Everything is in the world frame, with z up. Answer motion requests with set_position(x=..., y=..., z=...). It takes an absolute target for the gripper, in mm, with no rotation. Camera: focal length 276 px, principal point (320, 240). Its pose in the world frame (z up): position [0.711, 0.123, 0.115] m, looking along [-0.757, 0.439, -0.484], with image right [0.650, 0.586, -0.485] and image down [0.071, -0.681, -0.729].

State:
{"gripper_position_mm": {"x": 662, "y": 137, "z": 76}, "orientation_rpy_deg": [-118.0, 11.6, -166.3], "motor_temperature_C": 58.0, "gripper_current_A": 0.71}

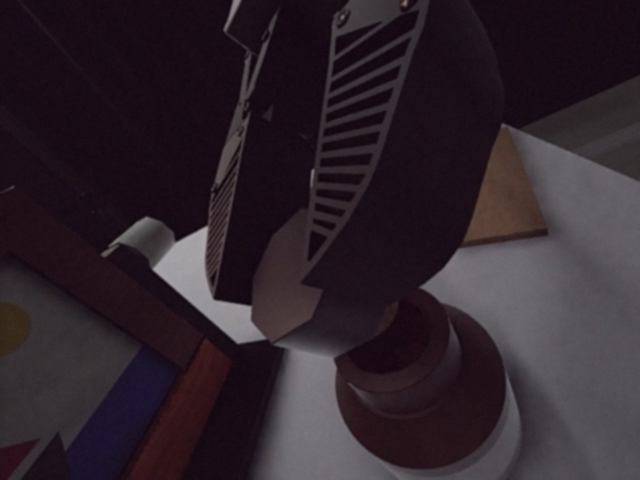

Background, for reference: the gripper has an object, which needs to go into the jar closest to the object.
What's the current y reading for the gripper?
137
